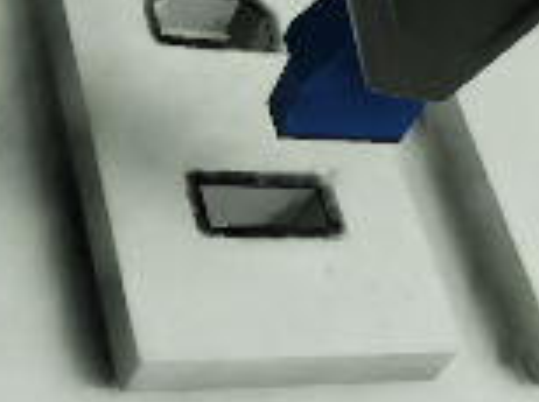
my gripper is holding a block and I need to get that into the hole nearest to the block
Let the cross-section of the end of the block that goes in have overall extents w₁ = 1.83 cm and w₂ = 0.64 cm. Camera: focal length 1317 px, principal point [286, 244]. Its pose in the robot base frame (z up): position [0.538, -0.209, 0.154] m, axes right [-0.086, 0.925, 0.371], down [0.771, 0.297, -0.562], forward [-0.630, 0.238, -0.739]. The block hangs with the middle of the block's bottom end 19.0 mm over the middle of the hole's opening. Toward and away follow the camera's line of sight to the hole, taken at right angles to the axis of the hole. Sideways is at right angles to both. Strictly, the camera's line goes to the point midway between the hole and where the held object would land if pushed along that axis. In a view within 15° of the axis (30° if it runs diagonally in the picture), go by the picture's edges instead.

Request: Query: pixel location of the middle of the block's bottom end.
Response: [333, 123]

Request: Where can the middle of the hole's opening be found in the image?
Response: [266, 205]

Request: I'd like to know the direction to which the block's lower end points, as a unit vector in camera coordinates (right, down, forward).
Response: [-0.34, 0.57, 0.74]

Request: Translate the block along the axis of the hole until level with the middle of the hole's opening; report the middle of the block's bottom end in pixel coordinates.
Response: [281, 205]

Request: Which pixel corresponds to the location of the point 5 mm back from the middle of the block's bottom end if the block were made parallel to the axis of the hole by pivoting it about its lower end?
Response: [349, 99]

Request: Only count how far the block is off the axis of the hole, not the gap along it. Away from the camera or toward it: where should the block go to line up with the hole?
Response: Toward it

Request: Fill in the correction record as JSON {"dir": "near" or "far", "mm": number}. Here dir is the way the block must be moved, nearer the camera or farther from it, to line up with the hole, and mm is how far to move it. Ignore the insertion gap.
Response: {"dir": "near", "mm": 1.5}

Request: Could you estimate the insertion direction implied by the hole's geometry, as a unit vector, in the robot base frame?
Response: [0.00, 0.00, -1.00]

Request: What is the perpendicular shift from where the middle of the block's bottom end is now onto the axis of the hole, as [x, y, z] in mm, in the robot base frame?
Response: [0.8, -2.3, 0.0]

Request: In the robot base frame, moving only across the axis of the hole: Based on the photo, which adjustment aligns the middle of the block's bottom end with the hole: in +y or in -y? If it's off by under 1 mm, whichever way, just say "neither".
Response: -y

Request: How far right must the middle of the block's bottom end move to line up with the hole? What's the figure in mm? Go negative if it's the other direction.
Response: -1.9

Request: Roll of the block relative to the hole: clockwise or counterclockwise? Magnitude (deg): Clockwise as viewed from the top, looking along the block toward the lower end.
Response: Clockwise, 1 degree
